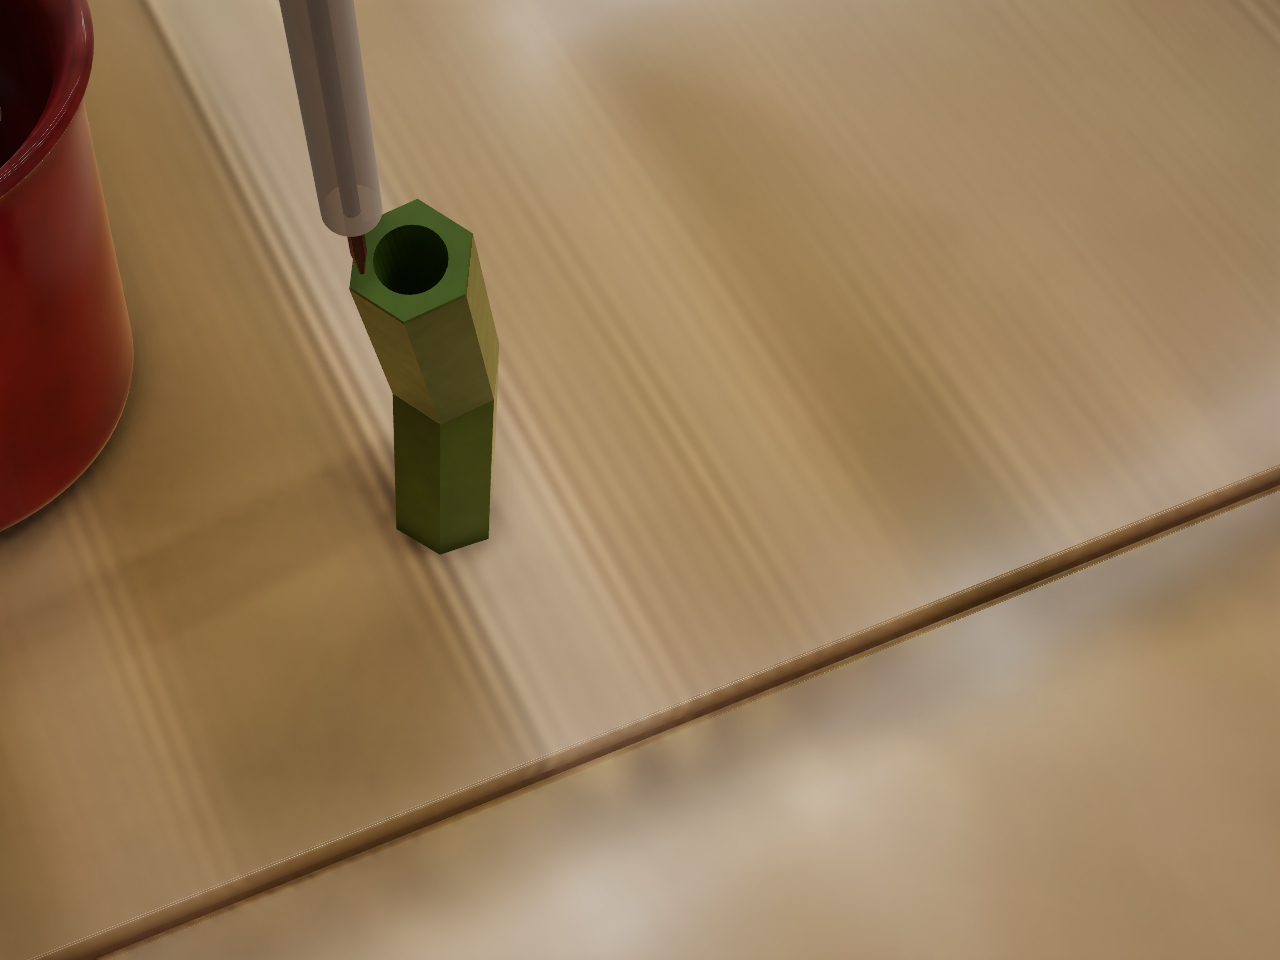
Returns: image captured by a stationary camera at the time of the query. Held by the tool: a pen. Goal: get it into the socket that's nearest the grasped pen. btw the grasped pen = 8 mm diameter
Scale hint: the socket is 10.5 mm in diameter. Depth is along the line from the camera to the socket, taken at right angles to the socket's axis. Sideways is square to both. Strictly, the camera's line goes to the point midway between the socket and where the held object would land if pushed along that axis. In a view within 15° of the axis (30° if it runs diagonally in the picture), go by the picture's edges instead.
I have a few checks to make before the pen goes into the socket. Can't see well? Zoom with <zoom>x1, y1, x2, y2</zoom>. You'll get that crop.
<zoom>280, 170, 540, 430</zoom>
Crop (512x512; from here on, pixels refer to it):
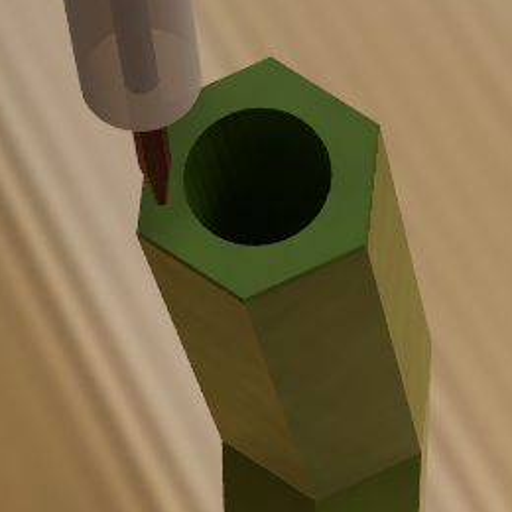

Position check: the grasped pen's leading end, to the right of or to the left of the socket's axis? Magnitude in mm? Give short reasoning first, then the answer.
Leading end at (161, 201), socket at (257, 176)
Gap along the axis ≈ 2.6 mm
Pushed straight in, it lands at (167, 215)
Its miss has a component of 98.3 px to the left
Scale that way ≈ 14.24 px/mm
Offset = 98.3 / 14.24 = 6.9 mm
So: left, 6.9 mm

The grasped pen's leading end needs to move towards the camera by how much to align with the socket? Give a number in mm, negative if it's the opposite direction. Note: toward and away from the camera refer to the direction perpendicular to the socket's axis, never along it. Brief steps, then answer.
Leading end at (161, 201), socket at (257, 176)
Gap along the axis ≈ 2.6 mm
Pushed straight in, it lands at (167, 215)
Its miss has a component of 7.6 px nearer to the camera
Scale that way ≈ 13.09 px/mm
Offset = 7.6 / 13.09 = 0.6 mm
So: -0.6

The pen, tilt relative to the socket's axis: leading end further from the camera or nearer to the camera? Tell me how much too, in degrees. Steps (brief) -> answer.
Leading end at (161, 201)
20 mm back along its center line: (135, 46)
If it were straight, that would be at (114, 81)
The difference has a component of 27.3 px further from the camera
At about 14.06 px/mm, that's 27.3 / 14.06 = 1.9 mm
Its tail end leans asin(1.9 / 20) = 5° that way, so its leading end points nearer to the camera
So: nearer, 5 degrees
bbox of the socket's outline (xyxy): [183, 107, 332, 246]
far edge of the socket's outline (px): (234, 112)
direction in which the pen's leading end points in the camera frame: [-0.05, 0.40, 0.91]
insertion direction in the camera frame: [0.01, 0.28, 0.96]
